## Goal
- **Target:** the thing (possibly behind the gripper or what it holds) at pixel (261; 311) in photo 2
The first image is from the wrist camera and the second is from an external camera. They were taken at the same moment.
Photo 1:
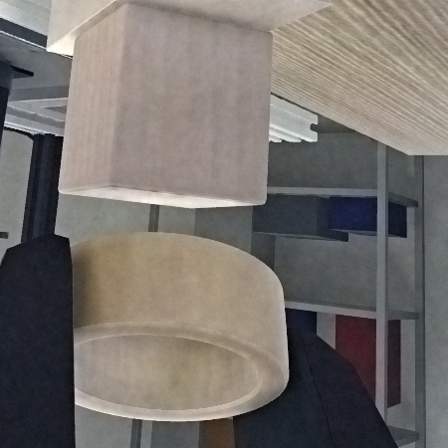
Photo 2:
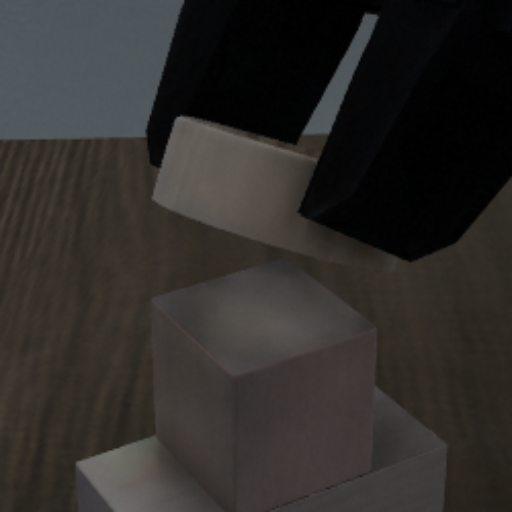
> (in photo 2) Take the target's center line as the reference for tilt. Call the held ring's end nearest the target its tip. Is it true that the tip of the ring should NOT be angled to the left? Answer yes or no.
yes
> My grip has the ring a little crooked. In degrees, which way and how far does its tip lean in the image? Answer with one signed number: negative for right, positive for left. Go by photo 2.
17°
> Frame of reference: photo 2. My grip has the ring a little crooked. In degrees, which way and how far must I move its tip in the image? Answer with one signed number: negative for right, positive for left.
-17°
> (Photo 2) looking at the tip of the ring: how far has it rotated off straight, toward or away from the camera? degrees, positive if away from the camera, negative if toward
-23°
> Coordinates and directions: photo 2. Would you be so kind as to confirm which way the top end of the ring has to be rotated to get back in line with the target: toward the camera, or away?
Toward
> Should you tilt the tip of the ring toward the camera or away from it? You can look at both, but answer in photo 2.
away
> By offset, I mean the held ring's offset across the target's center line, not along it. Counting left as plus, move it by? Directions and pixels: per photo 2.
1.7 mm
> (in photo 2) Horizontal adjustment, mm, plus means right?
-1.7 mm
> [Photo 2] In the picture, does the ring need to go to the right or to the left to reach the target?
It needs to go to the left.
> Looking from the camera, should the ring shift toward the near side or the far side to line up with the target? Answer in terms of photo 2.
Far side
